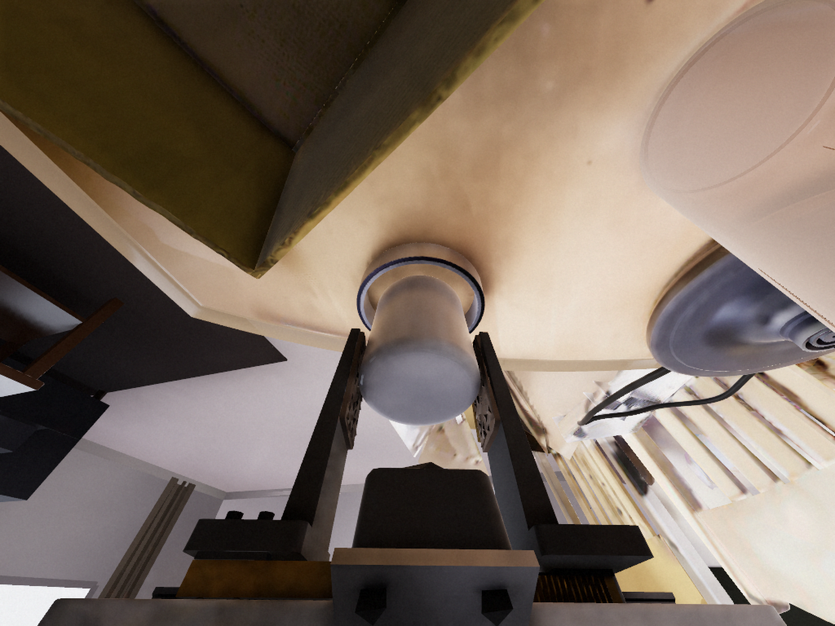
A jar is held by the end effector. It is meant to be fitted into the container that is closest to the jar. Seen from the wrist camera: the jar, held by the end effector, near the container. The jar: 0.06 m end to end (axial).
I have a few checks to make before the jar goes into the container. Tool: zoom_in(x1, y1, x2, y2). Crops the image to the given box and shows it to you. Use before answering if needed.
zoom_in(260, 170, 530, 440)
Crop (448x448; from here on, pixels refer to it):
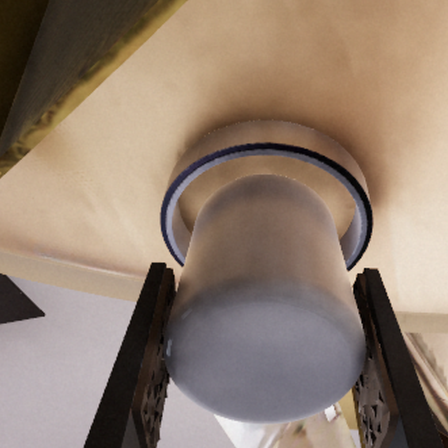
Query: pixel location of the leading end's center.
x=264, y=235
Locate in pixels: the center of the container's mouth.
x=265, y=234
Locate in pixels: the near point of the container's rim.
x=268, y=155
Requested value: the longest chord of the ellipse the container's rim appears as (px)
187 px
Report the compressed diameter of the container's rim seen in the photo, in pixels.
137 px
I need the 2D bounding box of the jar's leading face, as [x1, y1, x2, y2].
[194, 172, 334, 290]
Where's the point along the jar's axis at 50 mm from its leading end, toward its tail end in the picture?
x=264, y=337
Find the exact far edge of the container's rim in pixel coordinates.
x=264, y=293
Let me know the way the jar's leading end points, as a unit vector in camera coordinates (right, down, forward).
[0.01, -0.55, 0.84]
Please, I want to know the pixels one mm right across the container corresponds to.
2.7
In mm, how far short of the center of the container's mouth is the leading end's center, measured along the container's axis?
7.3 mm
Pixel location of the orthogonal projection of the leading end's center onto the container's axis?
x=265, y=247
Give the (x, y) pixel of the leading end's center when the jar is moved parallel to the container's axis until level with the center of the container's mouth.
x=265, y=222
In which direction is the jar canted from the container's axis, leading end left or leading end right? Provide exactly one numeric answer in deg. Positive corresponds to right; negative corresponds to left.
-1
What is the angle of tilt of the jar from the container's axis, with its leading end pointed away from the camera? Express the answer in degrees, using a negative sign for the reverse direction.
11
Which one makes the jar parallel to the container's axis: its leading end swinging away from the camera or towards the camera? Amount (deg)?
Towards, 11 degrees
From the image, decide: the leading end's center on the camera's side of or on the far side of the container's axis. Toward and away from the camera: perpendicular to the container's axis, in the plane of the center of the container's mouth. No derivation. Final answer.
Camera's side
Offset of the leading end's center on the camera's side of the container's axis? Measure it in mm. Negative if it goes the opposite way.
6.0
